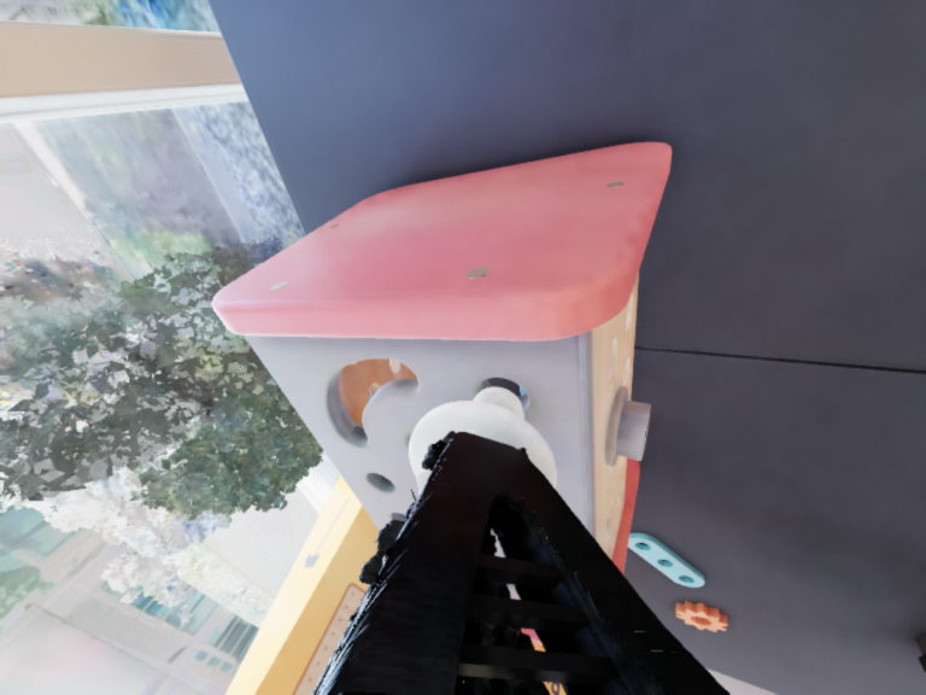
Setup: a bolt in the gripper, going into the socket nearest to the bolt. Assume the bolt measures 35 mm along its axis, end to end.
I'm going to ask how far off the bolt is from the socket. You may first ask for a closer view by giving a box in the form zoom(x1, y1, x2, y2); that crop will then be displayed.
zoom(430, 330, 560, 460)
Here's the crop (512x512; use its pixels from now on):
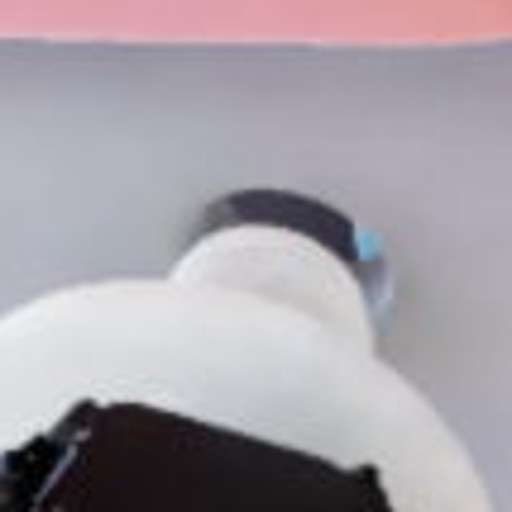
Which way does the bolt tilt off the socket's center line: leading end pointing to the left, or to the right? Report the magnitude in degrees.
1° left
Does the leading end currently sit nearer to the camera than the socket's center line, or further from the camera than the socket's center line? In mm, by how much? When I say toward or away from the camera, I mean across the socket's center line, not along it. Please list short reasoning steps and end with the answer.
Leading end at [273, 297], socket at [285, 271]
Gap along the axis ≈ 3.0 mm
Pushed straight in, it lands at [284, 268]
Its miss has a component of 2.1 px nearer to the camera
Scale that way ≈ 8.93 px/mm
Offset = 2.1 / 8.93 = 0.2 mm
So: 0.2 mm nearer
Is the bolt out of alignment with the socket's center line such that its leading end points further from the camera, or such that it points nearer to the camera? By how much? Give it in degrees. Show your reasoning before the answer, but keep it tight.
If it were straight, the bolt would be seen about 50° from end-on
It's seen about 36° from end-on
Its tail end leans 50 - 36 = 14° nearer to the camera, so its leading end points further from the camera
So: 14° further
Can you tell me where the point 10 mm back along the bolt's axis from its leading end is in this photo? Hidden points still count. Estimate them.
[243, 380]
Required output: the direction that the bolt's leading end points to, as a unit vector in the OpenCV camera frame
[0.28, -0.41, 0.87]
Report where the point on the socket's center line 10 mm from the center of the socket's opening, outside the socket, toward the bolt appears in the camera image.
[246, 372]
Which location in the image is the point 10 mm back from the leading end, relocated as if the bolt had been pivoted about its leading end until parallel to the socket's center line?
[232, 402]
